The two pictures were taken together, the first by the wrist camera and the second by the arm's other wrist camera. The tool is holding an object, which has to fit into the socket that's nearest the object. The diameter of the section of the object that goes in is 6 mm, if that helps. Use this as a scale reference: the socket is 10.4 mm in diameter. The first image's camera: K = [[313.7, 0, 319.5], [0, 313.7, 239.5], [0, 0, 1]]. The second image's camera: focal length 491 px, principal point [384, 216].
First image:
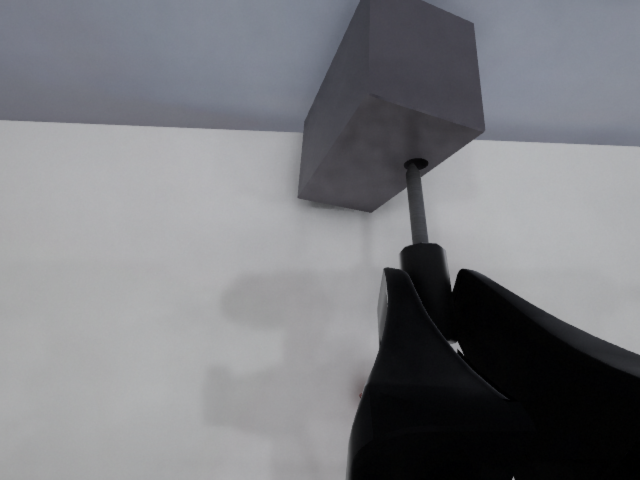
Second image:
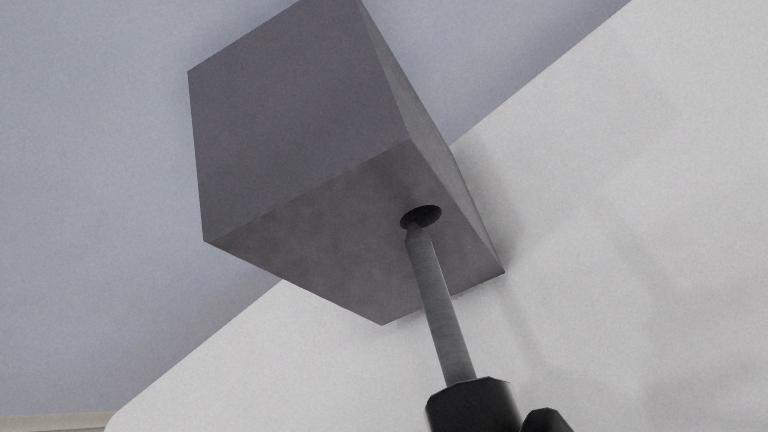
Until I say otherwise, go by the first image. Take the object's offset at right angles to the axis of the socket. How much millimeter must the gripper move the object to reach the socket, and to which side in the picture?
1.7 mm to the right
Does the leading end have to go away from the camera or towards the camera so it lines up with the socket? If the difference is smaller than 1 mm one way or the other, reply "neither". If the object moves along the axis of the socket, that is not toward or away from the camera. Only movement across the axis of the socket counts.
away
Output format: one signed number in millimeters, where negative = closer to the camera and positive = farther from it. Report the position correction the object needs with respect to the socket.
1.8
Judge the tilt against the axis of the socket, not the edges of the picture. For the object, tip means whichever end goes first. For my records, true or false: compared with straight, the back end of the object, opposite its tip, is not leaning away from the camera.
True
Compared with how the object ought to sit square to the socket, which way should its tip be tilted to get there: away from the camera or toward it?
Toward it
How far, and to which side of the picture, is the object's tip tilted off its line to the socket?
3.8° to the left
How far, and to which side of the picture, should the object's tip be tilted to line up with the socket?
3.8° to the right
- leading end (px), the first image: [411, 164]
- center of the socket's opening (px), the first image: [415, 164]
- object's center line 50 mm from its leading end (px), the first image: [424, 275]
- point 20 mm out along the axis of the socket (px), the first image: [417, 206]
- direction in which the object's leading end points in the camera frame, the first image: [0.03, -0.92, 0.40]
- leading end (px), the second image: [412, 224]
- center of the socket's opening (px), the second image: [420, 217]
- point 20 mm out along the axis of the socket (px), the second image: [449, 294]
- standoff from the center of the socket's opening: 0.8 mm
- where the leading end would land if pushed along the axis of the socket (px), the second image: [411, 221]
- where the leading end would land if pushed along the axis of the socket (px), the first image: [411, 162]
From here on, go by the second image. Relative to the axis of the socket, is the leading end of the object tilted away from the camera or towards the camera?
away
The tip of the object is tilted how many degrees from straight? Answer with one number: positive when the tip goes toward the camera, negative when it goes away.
-6.7°
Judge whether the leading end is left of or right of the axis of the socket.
left
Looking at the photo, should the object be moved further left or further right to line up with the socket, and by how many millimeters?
Further right, 2.4 mm
